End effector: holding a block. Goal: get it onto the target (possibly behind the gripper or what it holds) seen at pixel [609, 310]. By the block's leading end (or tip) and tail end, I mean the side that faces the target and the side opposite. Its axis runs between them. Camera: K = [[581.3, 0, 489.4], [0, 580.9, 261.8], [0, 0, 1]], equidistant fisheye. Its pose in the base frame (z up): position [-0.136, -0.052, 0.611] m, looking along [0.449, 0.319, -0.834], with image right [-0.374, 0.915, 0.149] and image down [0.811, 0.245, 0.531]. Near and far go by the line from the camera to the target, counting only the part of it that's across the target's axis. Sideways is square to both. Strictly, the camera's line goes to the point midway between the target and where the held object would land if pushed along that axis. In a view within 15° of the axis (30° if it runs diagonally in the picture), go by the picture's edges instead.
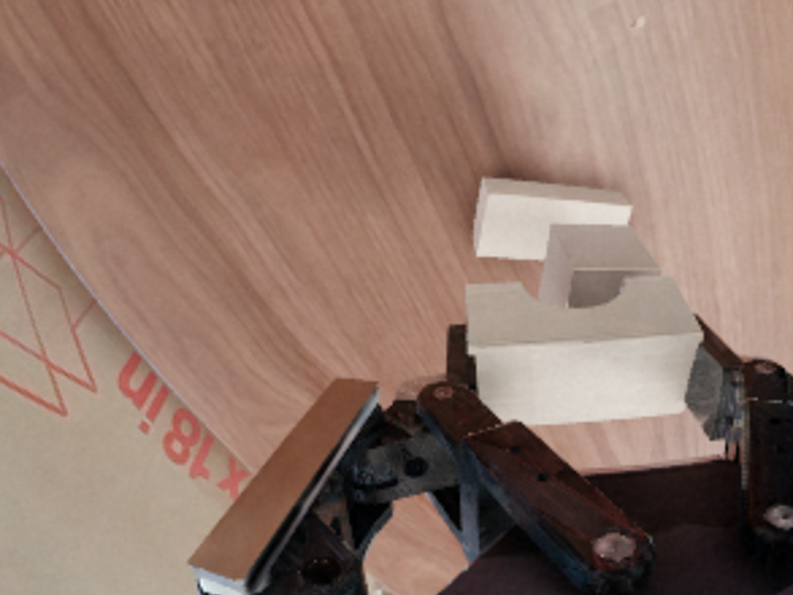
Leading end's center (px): [568, 319]
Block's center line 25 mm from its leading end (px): [584, 374]
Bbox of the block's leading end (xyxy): [465, 274, 671, 361]
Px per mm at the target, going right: 3.2
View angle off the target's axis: 42°
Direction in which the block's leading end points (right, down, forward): [-0.06, -0.51, 0.86]
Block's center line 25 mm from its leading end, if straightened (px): [592, 376]
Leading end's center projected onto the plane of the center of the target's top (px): [565, 312]

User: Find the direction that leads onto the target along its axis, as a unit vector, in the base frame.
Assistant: [0.00, 0.00, -1.00]

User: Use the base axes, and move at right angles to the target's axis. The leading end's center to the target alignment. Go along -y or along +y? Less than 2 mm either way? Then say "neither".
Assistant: +y

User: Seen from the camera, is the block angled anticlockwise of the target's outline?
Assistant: Yes

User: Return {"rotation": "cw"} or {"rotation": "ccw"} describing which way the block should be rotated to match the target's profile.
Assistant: {"rotation": "cw"}

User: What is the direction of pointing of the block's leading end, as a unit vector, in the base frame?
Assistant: [0.00, 0.10, -1.00]

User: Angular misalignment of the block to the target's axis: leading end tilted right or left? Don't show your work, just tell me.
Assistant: Right

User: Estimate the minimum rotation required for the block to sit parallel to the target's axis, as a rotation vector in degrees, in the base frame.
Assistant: [-6, 0, 0]

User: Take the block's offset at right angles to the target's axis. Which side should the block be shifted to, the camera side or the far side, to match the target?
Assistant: The far side, 6.9 mm.

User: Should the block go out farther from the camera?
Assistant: Yes

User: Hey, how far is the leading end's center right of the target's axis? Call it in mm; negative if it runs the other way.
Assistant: -12.6

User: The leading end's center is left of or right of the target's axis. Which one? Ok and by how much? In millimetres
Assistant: Left, 12.6 mm

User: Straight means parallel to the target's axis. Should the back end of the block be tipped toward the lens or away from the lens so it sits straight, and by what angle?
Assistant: Away from the lens, 4°

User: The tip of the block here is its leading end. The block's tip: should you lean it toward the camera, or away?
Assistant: toward
